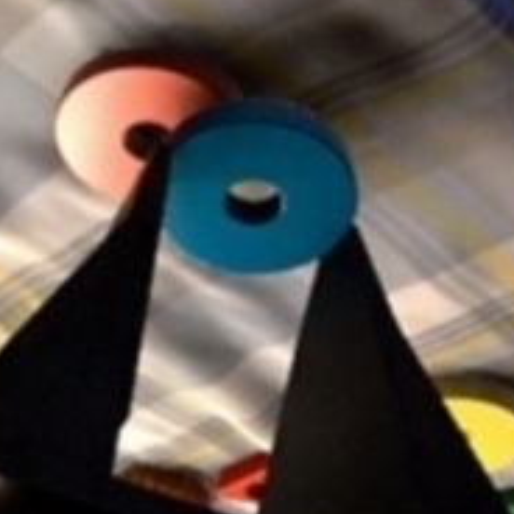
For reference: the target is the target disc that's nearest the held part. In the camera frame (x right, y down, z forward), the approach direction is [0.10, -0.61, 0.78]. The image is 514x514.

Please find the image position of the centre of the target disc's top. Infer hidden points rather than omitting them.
(150, 142)

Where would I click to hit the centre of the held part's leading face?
(253, 178)

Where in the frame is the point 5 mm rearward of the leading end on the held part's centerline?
(253, 193)

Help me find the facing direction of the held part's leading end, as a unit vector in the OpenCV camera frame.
[0.06, -0.55, 0.83]

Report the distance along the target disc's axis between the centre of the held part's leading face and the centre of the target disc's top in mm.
6.2 mm

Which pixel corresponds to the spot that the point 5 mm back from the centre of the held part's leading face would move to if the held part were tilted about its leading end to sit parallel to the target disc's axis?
(252, 194)

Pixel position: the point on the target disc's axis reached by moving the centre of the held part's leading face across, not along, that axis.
(146, 161)

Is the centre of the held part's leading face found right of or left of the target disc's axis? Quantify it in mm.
24.2 mm right

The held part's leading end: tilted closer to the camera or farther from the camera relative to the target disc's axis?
farther

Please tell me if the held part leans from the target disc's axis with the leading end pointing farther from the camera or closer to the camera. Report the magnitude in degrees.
5° farther

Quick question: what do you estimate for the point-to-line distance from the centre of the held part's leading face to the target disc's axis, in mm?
24.2
